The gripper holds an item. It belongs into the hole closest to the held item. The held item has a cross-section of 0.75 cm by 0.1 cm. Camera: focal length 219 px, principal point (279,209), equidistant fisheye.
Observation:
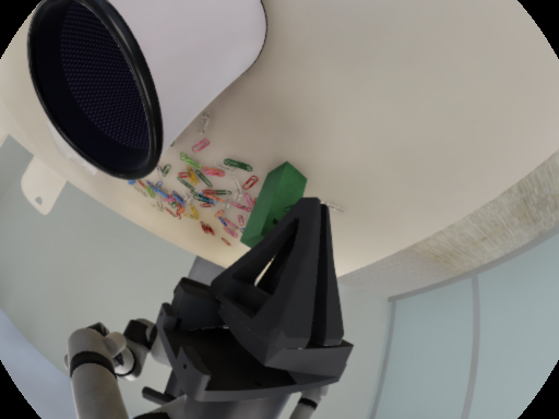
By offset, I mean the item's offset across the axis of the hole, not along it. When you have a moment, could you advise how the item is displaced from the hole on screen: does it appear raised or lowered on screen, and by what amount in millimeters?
Raised, 6.9 mm
